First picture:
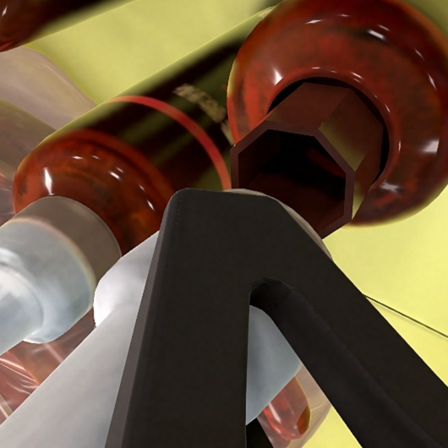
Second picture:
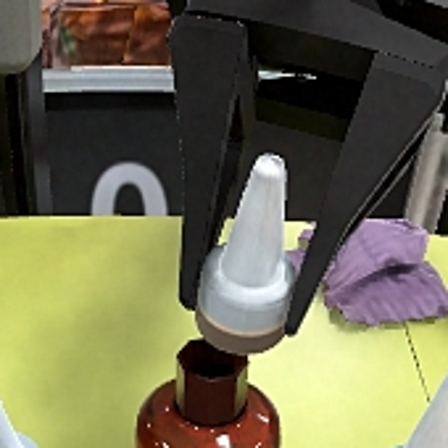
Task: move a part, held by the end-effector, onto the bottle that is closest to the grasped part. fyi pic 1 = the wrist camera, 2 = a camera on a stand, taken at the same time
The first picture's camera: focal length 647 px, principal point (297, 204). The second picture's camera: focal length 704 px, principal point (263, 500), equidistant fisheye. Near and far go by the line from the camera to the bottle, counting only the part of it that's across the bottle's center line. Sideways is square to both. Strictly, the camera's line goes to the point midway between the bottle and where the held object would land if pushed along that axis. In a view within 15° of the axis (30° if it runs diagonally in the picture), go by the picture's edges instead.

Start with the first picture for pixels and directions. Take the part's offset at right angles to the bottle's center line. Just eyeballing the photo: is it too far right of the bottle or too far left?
It's too far right.
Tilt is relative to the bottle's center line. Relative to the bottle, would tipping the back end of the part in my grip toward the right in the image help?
Yes
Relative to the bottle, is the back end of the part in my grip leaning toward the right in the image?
No
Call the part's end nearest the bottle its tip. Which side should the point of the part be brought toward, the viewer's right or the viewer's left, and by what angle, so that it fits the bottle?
The viewer's left, 10°
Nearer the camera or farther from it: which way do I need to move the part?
Nearer the camera.
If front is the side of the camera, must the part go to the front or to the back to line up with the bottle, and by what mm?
To the front, 7.1 mm.
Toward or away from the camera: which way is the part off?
Away from the camera
